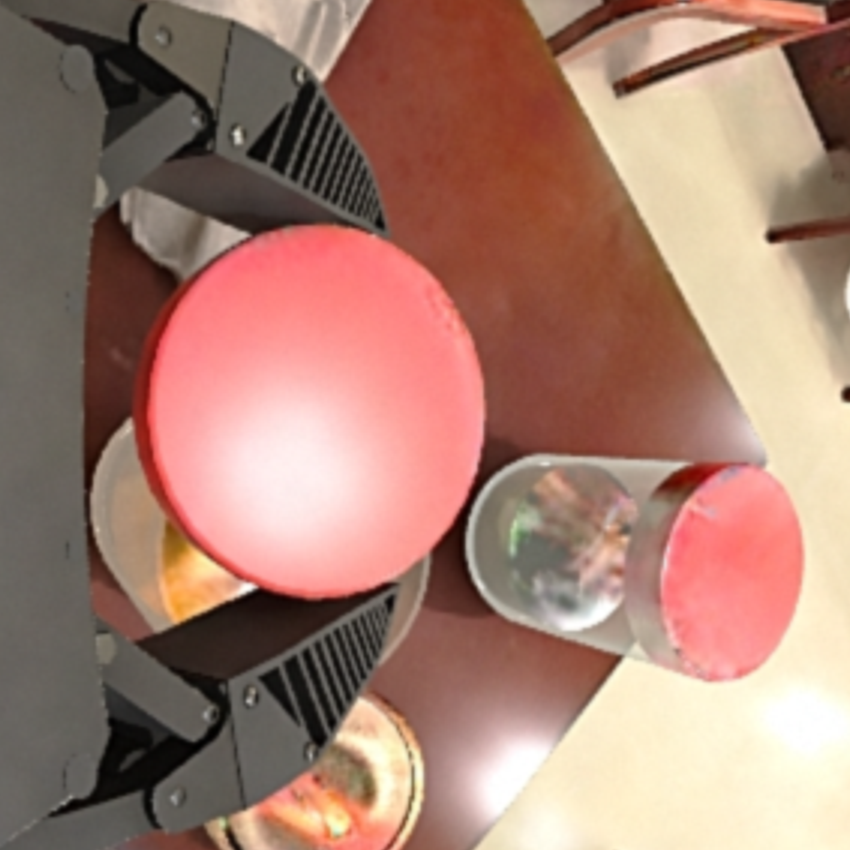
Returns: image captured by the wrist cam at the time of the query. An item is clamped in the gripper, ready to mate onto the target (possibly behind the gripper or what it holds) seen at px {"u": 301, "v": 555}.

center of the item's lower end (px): (302, 410)
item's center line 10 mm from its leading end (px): (319, 410)
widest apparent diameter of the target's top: 297 px
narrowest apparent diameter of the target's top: 272 px
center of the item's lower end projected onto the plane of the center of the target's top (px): (295, 410)
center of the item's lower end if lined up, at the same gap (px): (308, 558)
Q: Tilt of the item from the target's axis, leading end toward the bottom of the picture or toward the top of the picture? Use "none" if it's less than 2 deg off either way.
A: none
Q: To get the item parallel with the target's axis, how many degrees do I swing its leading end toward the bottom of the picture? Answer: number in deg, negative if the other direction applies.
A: 0
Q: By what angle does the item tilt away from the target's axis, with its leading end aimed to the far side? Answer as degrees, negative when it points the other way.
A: 0
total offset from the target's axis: 30.5 mm
